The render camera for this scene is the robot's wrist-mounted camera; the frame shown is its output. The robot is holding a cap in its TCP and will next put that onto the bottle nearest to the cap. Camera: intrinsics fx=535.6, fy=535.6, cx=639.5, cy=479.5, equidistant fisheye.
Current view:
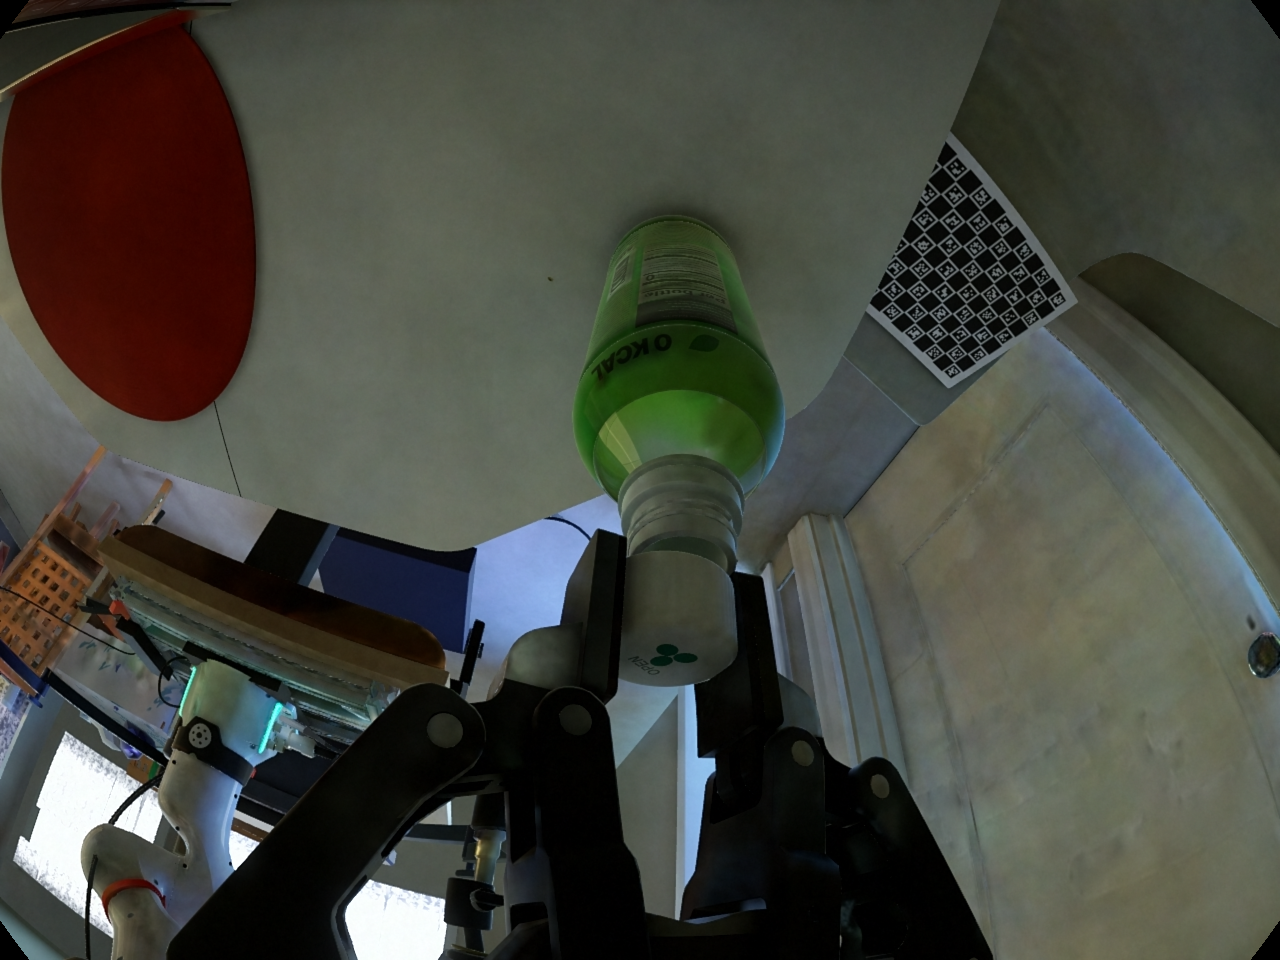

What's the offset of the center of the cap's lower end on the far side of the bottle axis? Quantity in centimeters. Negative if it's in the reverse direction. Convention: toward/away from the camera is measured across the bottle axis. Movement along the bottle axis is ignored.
-0.03
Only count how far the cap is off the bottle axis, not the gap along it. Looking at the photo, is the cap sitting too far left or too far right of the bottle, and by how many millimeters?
Too far left, 3.9 mm
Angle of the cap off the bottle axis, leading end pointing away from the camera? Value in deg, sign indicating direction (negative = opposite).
-2.8
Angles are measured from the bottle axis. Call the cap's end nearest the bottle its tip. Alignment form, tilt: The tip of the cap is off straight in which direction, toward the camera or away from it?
The tip is off straight by 2.8° toward the camera.
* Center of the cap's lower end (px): (665, 590)
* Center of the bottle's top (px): (682, 567)
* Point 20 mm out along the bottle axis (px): (683, 641)
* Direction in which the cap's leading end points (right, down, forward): [0.04, -0.69, 0.72]
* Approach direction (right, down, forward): [0.04, -0.66, 0.75]
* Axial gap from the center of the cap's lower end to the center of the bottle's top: 0.67 cm
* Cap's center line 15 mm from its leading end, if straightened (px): (664, 648)
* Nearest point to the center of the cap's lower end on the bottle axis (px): (683, 590)
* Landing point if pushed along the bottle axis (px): (665, 566)
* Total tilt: 2.8°
